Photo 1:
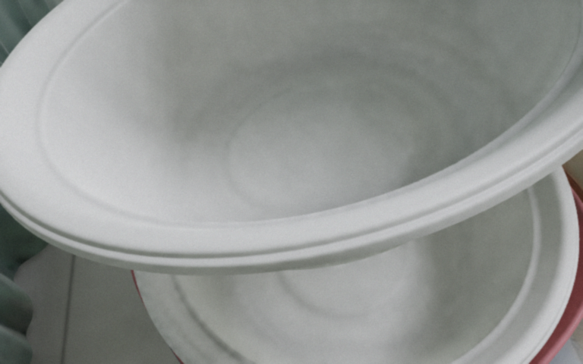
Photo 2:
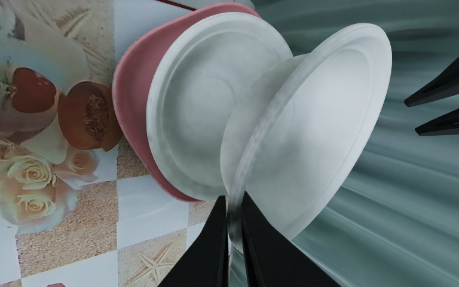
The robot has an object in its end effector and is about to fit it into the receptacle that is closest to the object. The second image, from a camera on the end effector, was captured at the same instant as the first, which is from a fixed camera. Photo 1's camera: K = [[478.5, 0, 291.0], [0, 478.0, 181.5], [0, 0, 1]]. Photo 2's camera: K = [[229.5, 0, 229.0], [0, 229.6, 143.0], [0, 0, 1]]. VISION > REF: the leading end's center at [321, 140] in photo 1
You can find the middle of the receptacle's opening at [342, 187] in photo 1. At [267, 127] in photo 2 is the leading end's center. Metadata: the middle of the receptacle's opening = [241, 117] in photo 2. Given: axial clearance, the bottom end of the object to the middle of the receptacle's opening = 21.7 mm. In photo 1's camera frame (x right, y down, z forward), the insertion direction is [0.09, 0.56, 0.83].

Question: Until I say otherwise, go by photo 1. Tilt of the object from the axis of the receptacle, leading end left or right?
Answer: right

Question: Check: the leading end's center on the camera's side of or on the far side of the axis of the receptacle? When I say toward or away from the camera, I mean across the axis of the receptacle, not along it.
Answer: far side

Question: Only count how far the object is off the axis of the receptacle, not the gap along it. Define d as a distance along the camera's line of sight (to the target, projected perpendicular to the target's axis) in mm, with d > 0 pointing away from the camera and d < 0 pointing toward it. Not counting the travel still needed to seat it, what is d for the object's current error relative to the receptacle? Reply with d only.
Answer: 2

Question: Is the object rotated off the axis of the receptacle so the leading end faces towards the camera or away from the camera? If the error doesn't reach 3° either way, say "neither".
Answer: towards
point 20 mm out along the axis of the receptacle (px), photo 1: [342, 148]
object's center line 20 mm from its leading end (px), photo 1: [306, 82]
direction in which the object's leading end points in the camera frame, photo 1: [0.23, 0.67, 0.70]
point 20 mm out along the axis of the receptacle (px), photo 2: [260, 123]
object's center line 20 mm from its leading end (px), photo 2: [290, 140]
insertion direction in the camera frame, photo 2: [-0.59, -0.28, 0.76]
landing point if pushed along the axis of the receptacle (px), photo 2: [246, 121]
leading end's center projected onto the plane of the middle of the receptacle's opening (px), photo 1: [324, 183]
